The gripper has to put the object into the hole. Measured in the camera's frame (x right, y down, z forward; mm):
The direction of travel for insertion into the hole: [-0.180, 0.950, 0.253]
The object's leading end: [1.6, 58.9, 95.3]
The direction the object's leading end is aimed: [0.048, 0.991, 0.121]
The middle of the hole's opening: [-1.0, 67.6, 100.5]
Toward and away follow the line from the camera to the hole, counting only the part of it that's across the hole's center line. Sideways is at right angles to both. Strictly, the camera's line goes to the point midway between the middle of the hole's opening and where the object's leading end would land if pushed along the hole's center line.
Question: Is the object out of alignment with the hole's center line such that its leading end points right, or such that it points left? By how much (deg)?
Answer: 14 degrees right
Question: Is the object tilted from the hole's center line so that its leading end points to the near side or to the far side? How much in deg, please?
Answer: 5 degrees to the near side
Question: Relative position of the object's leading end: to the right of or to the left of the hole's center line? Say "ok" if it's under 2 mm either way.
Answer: ok
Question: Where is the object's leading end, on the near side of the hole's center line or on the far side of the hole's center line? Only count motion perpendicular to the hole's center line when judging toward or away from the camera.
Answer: near side
